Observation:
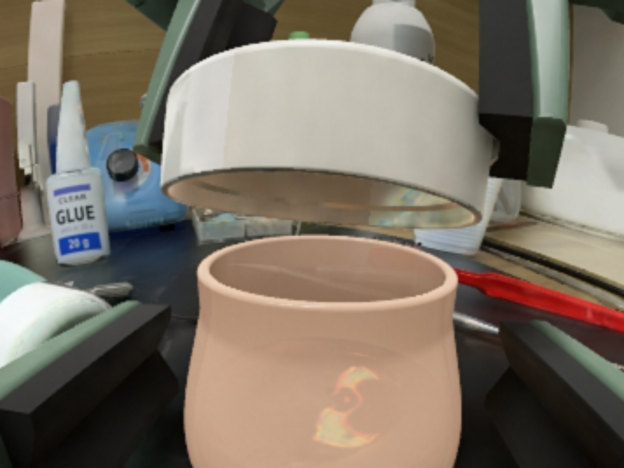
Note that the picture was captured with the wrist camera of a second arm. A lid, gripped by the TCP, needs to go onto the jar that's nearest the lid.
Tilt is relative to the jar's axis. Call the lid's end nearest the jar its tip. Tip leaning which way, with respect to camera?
Toward the camera.
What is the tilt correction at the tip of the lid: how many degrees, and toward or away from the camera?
15.8° away from the camera
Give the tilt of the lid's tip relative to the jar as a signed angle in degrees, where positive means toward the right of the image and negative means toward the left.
-3.5°
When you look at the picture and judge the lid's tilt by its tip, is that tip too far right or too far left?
The tip is too far left.
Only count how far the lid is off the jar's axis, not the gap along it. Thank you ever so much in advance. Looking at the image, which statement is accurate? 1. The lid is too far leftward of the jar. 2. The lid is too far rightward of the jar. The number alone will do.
1
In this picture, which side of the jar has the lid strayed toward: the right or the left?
It has strayed toward the left.
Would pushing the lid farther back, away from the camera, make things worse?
No
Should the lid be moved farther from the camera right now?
Yes
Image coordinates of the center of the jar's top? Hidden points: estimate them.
(328, 260)
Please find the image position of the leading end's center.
(321, 207)
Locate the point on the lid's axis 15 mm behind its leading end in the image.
(329, 129)
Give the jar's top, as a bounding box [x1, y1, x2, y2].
[198, 234, 456, 307]
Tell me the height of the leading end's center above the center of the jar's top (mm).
10.6 mm
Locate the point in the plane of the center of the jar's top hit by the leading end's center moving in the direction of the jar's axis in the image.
(319, 263)
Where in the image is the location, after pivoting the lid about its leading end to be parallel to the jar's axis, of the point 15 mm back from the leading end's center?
(323, 124)
